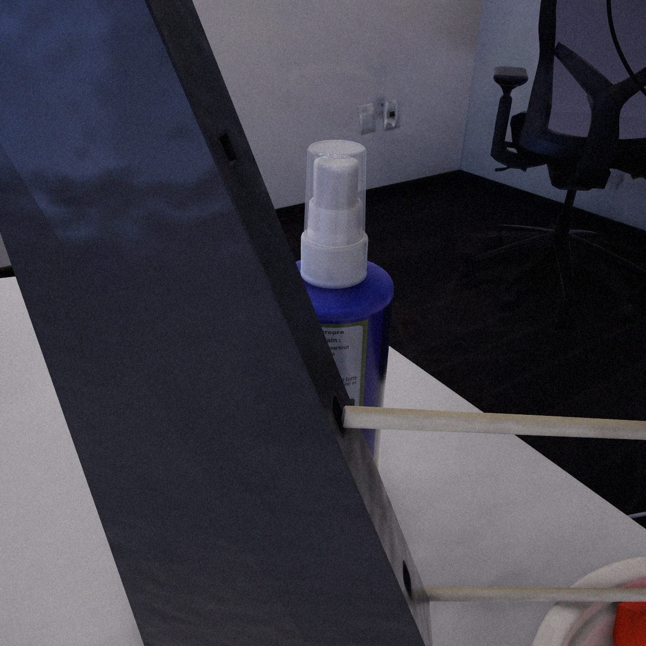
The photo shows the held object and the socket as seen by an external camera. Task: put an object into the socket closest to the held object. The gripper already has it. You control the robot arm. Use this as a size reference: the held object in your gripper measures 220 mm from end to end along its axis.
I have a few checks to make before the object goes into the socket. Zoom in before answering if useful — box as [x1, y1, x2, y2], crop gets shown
[310, 340, 460, 490]
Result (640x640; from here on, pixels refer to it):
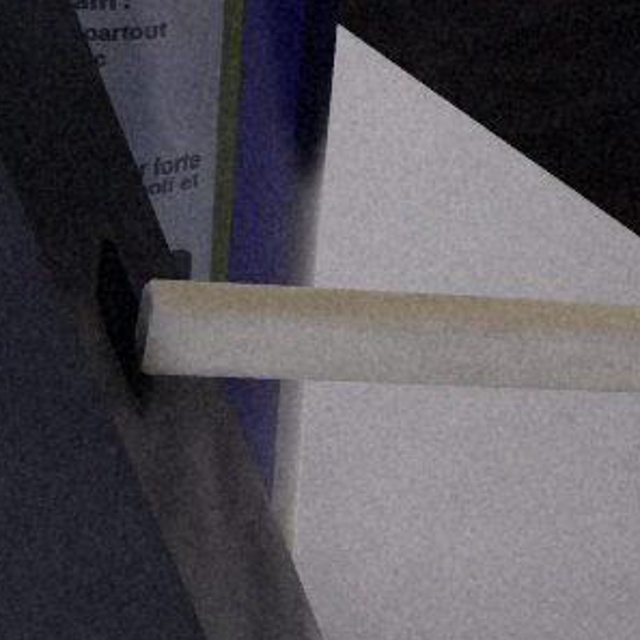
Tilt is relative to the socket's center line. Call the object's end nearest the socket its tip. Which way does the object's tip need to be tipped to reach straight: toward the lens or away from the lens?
Away from the lens, by 26°.
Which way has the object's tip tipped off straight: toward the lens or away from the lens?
Toward the lens, by 26°.
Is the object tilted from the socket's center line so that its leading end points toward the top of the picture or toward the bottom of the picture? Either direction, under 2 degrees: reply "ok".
up
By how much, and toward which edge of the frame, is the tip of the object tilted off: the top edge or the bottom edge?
13° toward the top edge
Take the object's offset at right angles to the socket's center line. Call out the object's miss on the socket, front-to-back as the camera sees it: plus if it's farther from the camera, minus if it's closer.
-2.7 mm
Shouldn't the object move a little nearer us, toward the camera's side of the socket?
No
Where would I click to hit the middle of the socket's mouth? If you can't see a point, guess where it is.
[122, 316]
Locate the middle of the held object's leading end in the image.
[142, 326]
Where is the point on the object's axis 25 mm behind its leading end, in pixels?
[537, 344]
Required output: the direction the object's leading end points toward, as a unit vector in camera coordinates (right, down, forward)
[-0.99, -0.07, -0.14]
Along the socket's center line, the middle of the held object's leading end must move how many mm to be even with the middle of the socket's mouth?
1.8 mm
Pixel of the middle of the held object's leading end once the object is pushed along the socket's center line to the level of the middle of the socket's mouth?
[113, 331]
